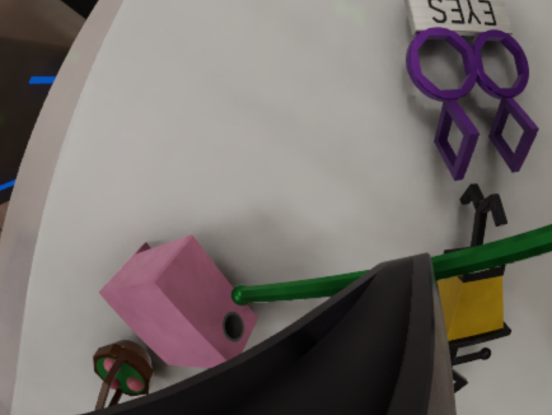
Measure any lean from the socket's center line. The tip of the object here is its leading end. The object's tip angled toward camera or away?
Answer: away

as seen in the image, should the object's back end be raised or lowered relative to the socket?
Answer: it should be raised.

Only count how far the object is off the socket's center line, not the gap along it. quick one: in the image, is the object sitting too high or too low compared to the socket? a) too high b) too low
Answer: a

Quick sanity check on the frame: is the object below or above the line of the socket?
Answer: Above
